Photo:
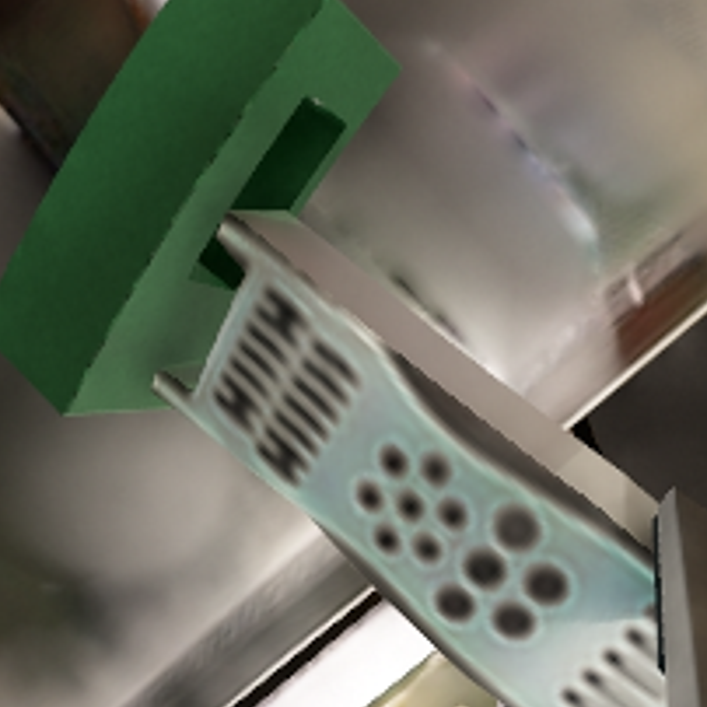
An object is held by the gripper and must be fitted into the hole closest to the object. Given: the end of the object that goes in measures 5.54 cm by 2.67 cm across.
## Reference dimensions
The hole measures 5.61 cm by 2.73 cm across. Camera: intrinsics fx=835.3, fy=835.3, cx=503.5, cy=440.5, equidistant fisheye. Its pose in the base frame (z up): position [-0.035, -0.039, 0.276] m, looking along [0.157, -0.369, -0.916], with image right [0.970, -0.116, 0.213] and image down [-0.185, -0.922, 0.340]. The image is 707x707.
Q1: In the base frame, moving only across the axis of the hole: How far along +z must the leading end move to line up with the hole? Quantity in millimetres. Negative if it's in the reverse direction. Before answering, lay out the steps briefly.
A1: Move toward the bottom of the picture ≈ -29.5 mm, along [-0.74, -0.65, 0.15]
Move to the far side ≈ -1.2 mm, along [0.23, -0.45, -0.86]
z: -29.5 × 0.15 + -1.2 × -0.86 = -3.4 mm
Answer: -3.4
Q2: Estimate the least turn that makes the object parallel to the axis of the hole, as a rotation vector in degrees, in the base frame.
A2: [0, 1, 1]
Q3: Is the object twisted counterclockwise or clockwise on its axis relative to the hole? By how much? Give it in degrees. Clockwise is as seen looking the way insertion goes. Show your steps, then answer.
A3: Across its leading end, its midline runs from (176, 382) to (257, 208)
Matched to the hole, that would run from (160, 385) to (272, 211)
So it's rolled about 15° counterclockwise
Answer: 15 degrees counterclockwise
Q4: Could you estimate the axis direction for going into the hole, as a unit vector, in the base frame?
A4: [-0.63, 0.61, -0.48]
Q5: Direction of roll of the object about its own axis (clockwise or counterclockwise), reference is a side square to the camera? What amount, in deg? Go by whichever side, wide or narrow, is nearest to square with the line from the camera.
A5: 30 degrees counterclockwise
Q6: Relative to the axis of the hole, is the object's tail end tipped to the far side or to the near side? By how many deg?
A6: 0 degrees
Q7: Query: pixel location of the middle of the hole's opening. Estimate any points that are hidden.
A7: (268, 197)
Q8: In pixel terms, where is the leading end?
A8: (213, 300)
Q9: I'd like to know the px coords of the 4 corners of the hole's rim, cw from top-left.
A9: (307, 91), (349, 123), (236, 291), (183, 281)
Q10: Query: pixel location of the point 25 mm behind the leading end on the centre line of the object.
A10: (279, 357)
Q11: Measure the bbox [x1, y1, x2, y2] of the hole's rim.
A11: [183, 91, 349, 291]
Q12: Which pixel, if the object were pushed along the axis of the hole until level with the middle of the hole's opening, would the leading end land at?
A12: (199, 288)
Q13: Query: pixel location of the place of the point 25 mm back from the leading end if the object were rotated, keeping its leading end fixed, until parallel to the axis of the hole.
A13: (281, 355)
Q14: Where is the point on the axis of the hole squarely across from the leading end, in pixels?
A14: (282, 208)
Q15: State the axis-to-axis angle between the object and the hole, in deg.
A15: 1
